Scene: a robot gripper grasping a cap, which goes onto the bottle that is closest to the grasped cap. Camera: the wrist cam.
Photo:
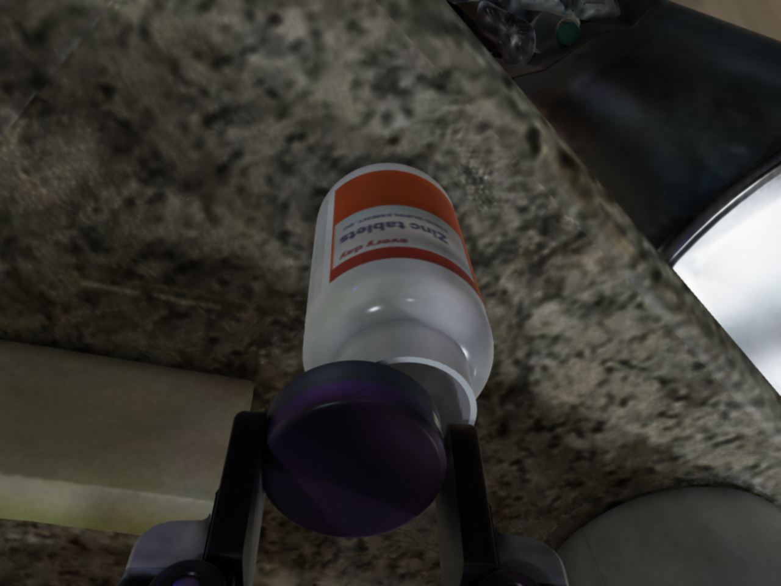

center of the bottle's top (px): (404, 415)
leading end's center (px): (353, 431)
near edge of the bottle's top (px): (402, 356)
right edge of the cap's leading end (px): (440, 426)
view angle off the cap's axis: 40°
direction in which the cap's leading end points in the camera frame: [-0.05, -0.48, 0.88]
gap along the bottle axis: 4.7 mm
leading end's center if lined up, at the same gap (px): (405, 429)
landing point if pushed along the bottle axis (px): (353, 417)
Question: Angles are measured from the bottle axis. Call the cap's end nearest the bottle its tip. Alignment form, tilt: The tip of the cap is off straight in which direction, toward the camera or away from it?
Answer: The tip is off straight by 3° away from the camera.
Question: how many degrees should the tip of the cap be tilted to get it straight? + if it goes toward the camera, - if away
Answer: +3°
